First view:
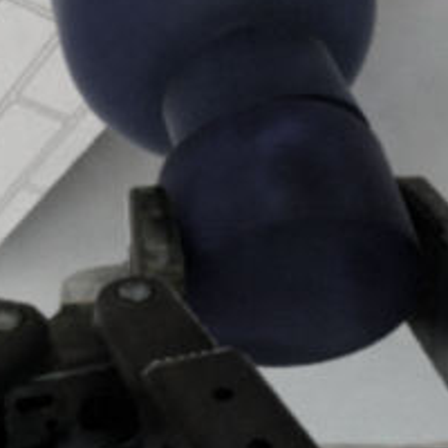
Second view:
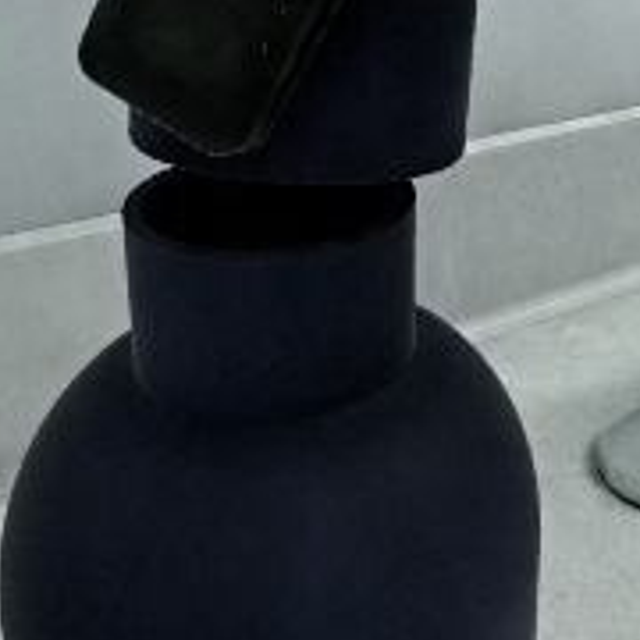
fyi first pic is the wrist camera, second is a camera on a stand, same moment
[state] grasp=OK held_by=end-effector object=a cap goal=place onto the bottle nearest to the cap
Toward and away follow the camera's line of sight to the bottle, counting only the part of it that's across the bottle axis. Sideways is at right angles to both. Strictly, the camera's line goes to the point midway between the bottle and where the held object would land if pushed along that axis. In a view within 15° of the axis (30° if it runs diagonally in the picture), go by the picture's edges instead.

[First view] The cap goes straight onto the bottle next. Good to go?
Not yet. Tilt the cap's tail end 7° right and 4° farther from the camera, pivoting on its leading end. Shift the cap 3.1 mm right and 3.5 mm farther from the camera. Then push it straight on.
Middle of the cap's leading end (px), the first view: (268, 181)
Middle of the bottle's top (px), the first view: (279, 165)
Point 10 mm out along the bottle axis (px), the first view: (296, 203)
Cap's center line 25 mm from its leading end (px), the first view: (293, 288)
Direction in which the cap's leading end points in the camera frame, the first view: [0.02, -0.69, 0.72]
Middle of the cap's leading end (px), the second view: (301, 144)
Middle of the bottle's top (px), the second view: (273, 194)
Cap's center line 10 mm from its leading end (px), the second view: (306, 68)
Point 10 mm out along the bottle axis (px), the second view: (270, 120)
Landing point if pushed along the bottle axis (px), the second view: (303, 185)
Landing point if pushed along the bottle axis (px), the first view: (259, 160)
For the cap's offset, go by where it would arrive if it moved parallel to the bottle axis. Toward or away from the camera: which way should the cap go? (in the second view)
Toward the camera
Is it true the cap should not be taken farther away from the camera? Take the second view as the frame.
Yes
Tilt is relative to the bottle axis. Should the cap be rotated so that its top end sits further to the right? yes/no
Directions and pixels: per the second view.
no
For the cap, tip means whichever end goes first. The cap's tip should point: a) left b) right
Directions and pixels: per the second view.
b
